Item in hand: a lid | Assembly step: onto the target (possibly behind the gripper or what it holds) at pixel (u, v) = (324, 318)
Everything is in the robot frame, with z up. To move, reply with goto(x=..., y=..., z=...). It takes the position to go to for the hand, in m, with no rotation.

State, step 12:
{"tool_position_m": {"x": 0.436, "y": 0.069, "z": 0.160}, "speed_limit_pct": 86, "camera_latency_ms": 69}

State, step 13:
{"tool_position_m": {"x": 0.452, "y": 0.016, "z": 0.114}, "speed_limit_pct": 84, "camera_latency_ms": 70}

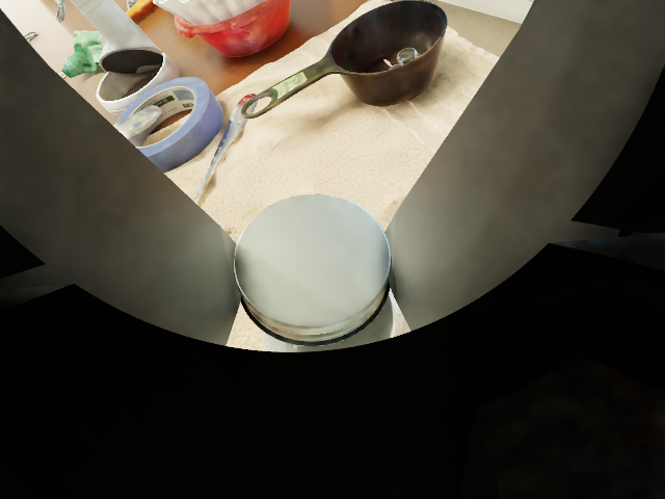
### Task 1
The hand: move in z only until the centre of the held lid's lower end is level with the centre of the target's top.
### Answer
goto(x=0.452, y=0.016, z=0.108)
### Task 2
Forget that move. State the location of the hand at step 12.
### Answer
{"x": 0.436, "y": 0.069, "z": 0.160}
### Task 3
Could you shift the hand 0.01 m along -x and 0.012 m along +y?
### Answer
goto(x=0.442, y=0.028, z=0.114)
